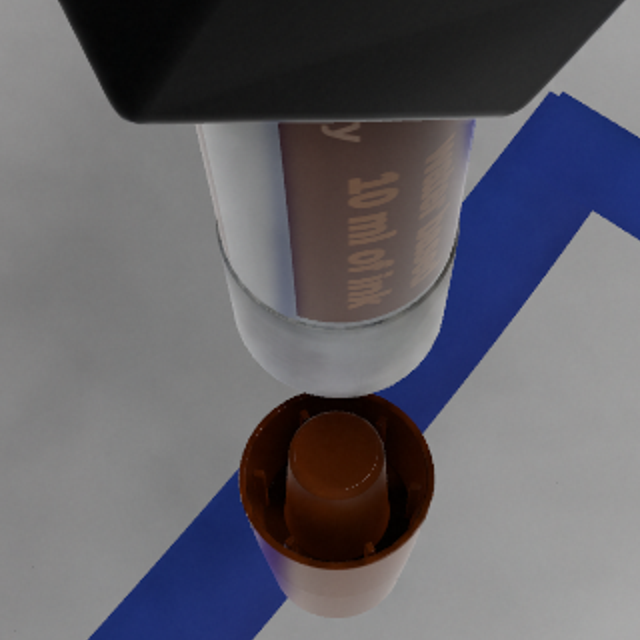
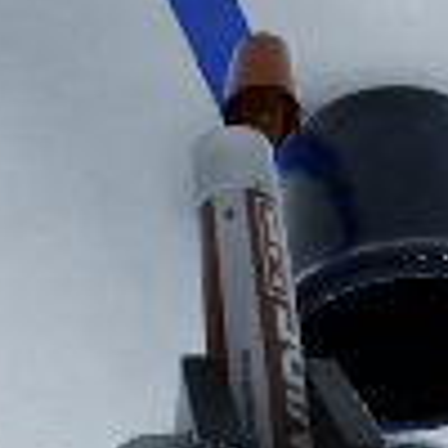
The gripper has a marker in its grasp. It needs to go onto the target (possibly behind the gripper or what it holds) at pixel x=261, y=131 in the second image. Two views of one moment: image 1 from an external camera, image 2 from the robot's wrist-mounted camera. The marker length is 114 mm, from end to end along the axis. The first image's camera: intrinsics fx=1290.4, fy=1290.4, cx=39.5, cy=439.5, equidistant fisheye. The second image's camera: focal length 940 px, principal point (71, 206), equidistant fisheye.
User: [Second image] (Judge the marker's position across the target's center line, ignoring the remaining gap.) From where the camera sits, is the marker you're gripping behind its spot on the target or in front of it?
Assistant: In front
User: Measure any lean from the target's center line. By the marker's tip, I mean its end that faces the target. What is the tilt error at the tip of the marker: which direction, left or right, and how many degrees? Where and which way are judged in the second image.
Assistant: Left, 8°
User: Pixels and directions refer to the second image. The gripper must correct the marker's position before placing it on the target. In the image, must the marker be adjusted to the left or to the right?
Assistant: To the right
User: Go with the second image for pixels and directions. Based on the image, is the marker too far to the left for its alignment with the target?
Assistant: Yes
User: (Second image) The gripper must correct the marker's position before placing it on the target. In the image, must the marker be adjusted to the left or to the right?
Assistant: To the right
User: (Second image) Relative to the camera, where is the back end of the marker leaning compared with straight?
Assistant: Away from the camera
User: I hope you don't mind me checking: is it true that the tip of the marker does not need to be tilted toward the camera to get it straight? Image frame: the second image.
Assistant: Yes
